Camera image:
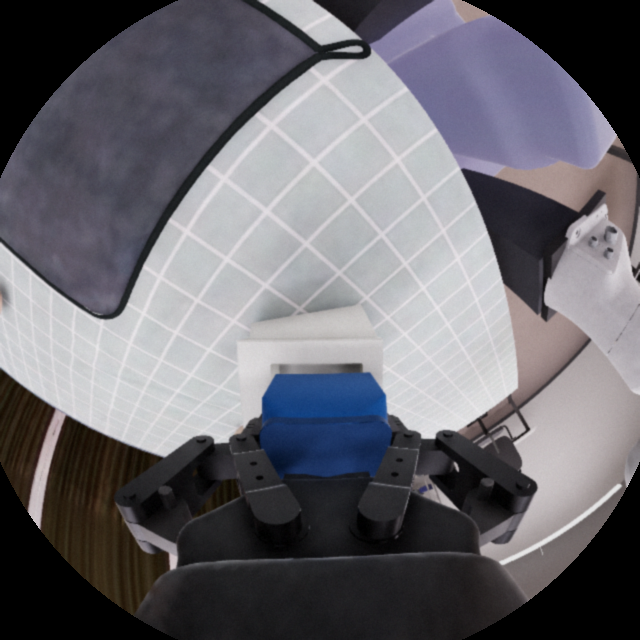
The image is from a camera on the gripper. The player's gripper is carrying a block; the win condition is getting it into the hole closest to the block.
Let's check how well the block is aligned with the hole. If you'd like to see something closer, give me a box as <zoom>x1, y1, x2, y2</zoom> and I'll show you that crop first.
<zoom>270, 320, 440, 490</zoom>
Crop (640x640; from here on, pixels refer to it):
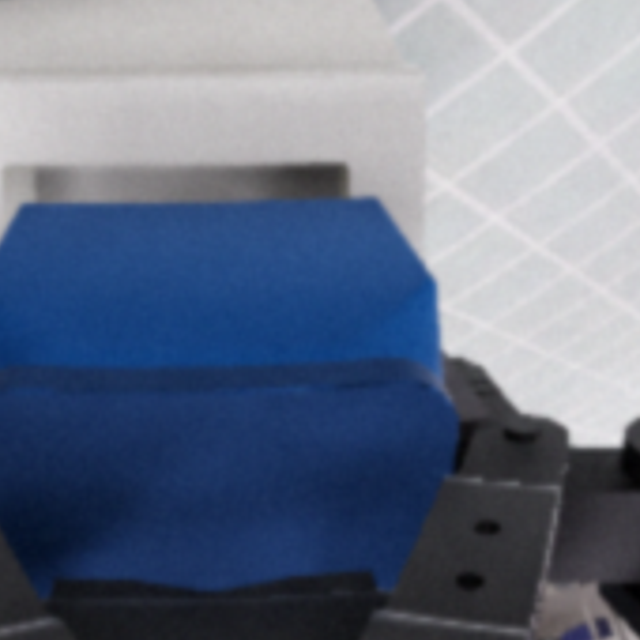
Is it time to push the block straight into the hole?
No. Swing the block's back end 6° left and 4° closer to the camera, pivoting on its leading end. Shift the block 6.0 mm left and 1.3 mm closer to the camera. Then guide it straight in.
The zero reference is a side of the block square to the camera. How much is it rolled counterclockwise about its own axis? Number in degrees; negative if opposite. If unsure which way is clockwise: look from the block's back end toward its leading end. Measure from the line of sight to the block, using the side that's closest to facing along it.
-1
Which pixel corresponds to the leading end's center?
[201, 363]
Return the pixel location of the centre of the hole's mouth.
[176, 331]
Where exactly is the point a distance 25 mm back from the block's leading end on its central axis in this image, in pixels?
[204, 436]
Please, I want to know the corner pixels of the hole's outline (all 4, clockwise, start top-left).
[0, 163], [349, 162], [343, 477], [22, 469]
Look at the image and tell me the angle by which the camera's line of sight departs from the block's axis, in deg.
28
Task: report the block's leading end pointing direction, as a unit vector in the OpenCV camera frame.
[0.00, -0.08, 1.00]
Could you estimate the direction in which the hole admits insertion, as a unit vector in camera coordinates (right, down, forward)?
[0.09, 0.01, 1.00]
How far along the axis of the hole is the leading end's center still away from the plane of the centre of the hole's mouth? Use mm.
9.6 mm
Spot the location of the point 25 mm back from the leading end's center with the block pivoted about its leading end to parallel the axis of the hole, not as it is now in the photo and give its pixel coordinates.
[189, 424]
